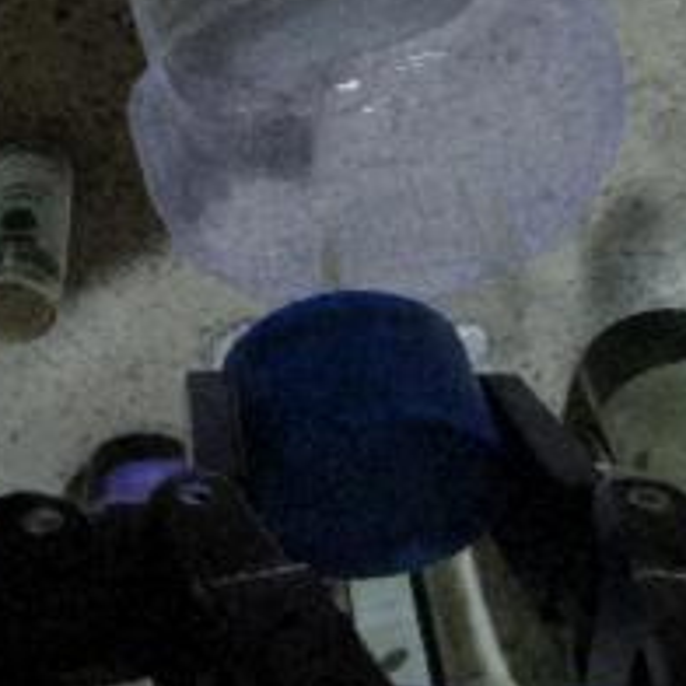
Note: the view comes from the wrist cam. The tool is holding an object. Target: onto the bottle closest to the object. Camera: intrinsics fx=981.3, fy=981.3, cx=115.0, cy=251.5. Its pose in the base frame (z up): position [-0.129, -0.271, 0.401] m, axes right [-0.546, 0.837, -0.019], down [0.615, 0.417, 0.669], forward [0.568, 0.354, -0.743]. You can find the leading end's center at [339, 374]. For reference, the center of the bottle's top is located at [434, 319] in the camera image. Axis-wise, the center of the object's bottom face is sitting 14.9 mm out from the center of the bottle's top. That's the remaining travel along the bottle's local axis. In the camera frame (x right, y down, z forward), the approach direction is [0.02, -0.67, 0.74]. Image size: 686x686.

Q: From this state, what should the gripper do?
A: Move the object 18.1 mm right and 8.1 mm away from the camera. Then slide it straight on.
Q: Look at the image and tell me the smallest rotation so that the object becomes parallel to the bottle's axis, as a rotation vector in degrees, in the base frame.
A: [1, 1, 0]
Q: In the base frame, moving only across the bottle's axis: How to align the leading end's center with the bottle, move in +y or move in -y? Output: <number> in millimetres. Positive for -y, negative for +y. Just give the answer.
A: -17.4
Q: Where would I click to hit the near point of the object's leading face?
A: [313, 291]
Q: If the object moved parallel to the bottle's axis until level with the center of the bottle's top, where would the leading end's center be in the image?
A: [326, 312]
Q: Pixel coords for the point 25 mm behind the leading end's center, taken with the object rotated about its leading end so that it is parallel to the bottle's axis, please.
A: [363, 501]
